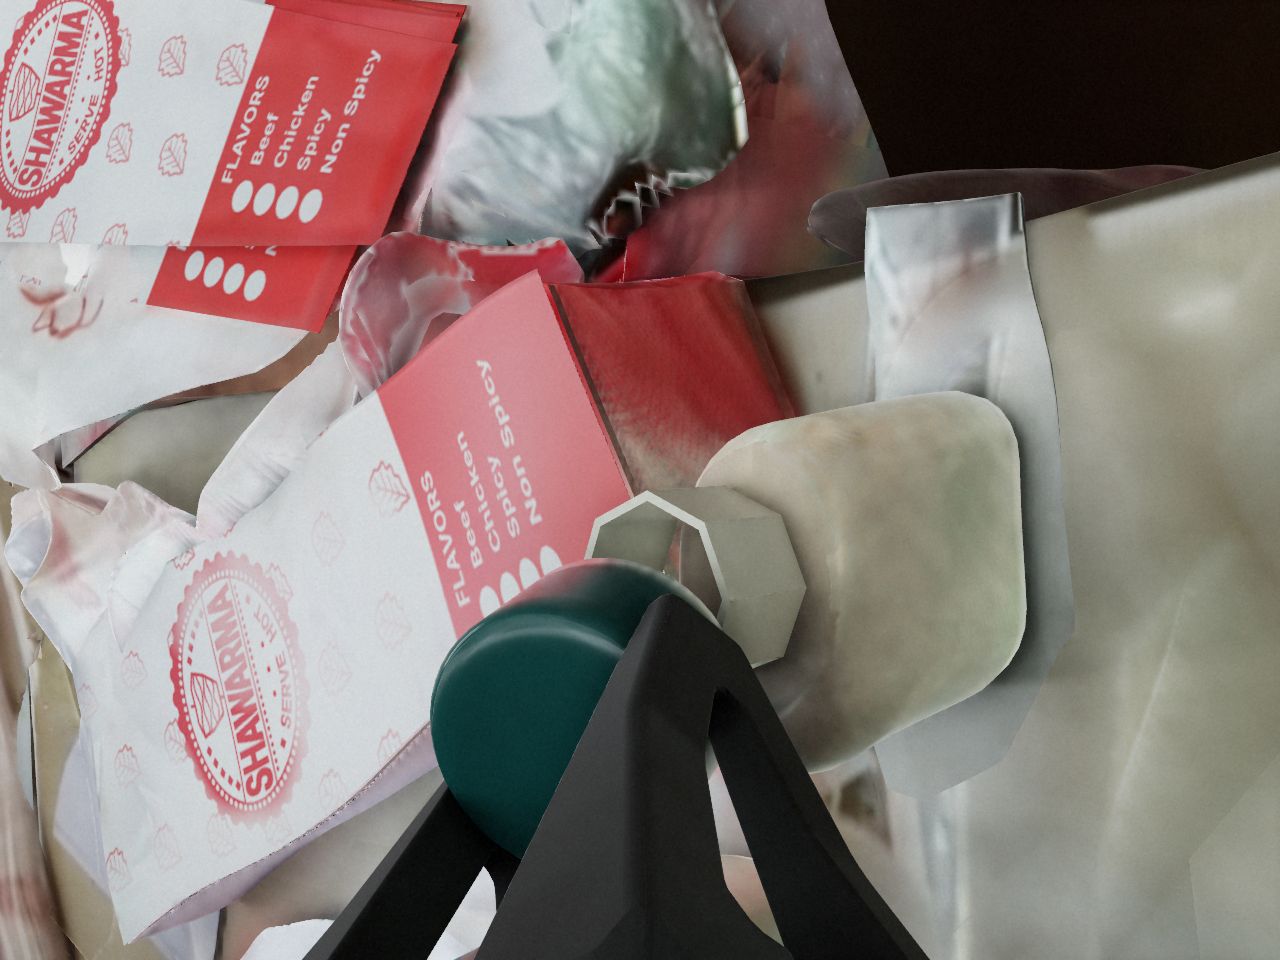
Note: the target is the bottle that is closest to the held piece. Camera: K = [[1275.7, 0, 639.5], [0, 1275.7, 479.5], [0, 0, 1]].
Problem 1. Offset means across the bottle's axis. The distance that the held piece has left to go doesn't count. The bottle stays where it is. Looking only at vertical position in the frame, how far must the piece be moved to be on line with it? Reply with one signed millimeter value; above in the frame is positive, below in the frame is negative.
+11.4 mm
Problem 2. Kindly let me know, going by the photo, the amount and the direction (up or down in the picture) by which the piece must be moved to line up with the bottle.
Up, 11.4 mm
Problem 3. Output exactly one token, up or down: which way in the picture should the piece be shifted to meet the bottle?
up
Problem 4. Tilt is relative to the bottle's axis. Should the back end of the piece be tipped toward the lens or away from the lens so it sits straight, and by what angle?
Away from the lens, 19°
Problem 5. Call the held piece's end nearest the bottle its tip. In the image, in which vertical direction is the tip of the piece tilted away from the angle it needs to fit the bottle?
Up
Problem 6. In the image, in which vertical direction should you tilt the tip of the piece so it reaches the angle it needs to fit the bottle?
Down
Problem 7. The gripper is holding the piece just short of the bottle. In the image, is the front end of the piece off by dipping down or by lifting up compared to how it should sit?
up
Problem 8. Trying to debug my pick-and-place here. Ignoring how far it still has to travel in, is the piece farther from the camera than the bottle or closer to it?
Closer
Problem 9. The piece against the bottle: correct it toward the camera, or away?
away
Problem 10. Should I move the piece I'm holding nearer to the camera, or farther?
I should move it farther.
